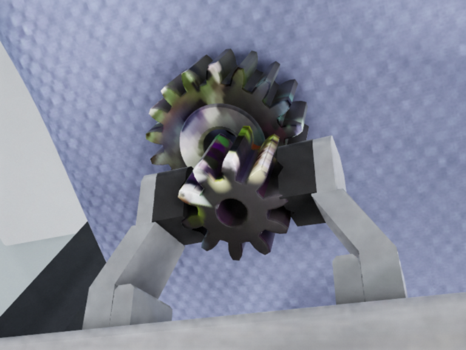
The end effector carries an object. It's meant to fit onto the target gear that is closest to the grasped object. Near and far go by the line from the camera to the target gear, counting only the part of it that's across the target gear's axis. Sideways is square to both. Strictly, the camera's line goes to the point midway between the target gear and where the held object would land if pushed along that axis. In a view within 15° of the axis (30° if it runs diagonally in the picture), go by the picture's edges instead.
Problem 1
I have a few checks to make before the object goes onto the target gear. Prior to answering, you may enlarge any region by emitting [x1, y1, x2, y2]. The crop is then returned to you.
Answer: [130, 80, 350, 300]
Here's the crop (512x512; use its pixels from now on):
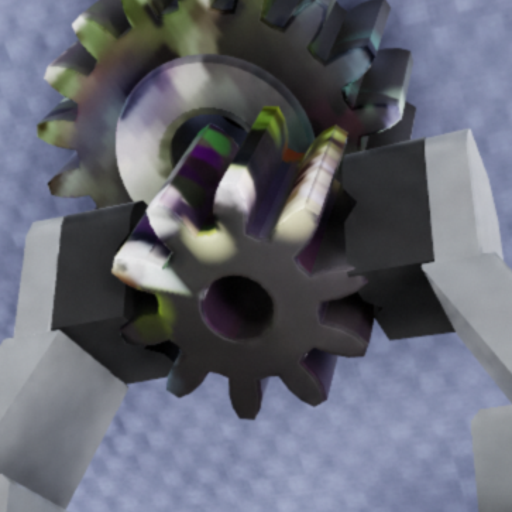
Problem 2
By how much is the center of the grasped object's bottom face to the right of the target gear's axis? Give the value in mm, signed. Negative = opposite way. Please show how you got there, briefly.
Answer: Leading end at (278, 214), target gear at (211, 159)
Gap along the axis ≈ 2.5 mm
Pushed straight on, it lands at (281, 206)
Its miss has a component of 83.2 px to the right
Scale that way ≈ 7.56 px/mm
Offset = 83.2 / 7.56 = 11.0 mm
=> 11.0
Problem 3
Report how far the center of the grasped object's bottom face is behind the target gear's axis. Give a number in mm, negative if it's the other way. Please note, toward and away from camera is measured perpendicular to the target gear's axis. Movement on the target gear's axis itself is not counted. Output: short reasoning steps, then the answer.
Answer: Leading end at (278, 214), target gear at (211, 159)
Gap along the axis ≈ 2.5 mm
Pushed straight on, it lands at (281, 206)
Its miss has a component of 11.3 px away from the viewer
Scale that way ≈ 6.79 px/mm
Offset = 11.3 / 6.79 = 1.7 mm
=> 1.7
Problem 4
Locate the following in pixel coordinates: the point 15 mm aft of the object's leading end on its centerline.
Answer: (255, 267)
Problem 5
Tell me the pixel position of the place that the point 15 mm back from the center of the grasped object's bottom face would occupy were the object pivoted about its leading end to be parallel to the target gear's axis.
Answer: (256, 267)
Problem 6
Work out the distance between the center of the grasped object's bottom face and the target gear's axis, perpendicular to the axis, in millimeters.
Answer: 11.1
